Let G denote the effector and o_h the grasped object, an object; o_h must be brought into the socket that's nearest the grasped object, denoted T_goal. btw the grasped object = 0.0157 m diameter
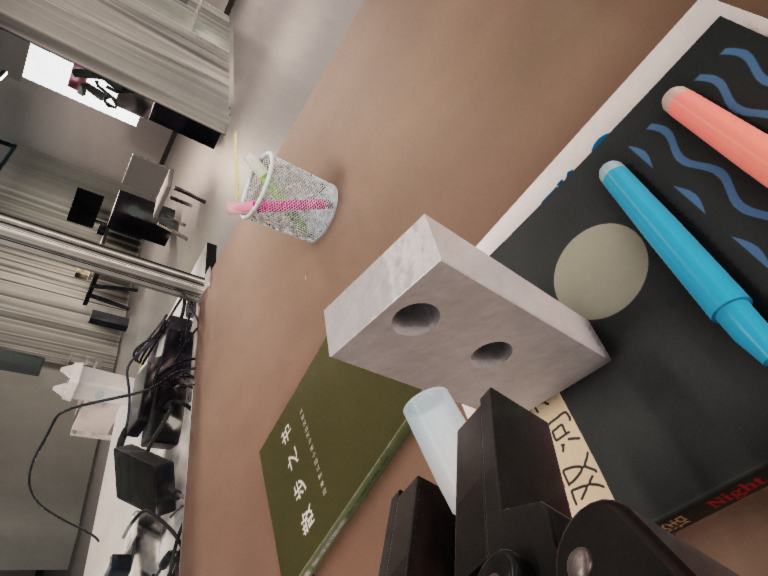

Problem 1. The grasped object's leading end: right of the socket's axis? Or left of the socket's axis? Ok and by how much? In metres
left, 0.004 m
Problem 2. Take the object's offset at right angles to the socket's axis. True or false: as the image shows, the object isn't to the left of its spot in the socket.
False
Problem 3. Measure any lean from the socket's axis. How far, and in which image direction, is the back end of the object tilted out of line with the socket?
12° to the right
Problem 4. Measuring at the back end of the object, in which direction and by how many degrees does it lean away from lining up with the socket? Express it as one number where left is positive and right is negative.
-12°
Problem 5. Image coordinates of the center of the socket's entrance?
(415,320)
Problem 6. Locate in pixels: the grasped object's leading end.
(425,402)
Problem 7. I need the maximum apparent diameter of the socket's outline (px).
50 px
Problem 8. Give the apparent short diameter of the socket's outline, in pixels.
31 px
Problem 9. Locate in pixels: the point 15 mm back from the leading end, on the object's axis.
(448,444)
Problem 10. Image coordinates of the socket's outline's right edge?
(440,313)
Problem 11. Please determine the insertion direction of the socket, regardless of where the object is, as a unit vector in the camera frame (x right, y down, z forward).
[-0.17, -0.71, 0.68]
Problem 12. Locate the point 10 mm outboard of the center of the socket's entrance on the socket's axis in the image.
(422,342)
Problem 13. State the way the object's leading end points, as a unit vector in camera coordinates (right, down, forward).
[-0.39, -0.68, 0.63]
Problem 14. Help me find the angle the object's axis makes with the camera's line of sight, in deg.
65 deg
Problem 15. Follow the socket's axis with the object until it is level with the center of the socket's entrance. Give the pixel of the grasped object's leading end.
(405,323)
